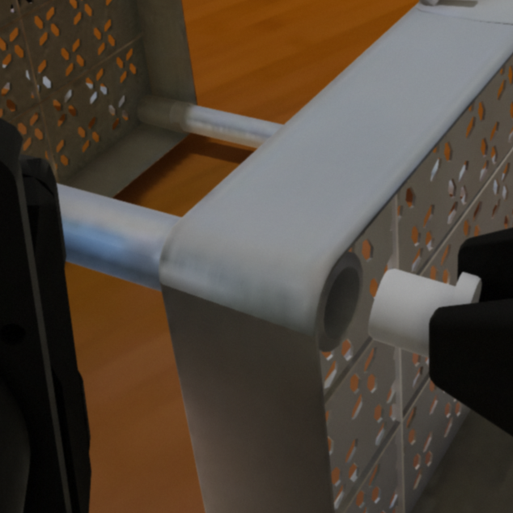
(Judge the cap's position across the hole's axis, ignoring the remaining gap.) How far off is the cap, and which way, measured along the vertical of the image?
2.1 mm toward the top

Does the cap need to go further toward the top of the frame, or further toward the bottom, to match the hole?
Further toward the bottom

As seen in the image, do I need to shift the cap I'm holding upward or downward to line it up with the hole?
downward

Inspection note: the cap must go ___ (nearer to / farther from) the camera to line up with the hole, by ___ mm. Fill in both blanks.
Farther from, 2.1 mm

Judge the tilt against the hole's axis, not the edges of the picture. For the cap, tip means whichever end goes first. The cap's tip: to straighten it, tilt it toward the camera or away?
Away, by 12°.
